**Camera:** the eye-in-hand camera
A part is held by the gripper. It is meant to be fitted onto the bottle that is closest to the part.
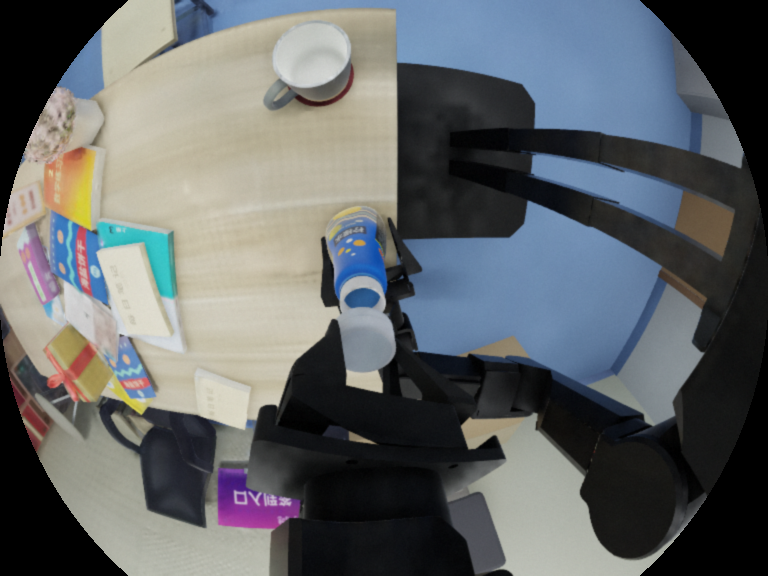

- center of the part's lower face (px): (362, 331)
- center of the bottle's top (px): (362, 305)
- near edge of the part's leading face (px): (359, 306)
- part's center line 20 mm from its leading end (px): (363, 352)
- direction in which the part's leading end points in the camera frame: [-0.11, -0.50, 0.86]
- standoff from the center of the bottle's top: 28.6 mm
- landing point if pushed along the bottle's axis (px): (360, 308)

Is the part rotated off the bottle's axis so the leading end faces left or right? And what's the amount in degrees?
right, 1°

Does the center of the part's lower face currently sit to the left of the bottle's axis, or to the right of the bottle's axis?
left

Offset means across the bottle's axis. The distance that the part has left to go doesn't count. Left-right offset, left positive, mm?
2.3 mm

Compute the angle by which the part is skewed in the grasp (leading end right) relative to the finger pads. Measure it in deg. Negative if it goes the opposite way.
0
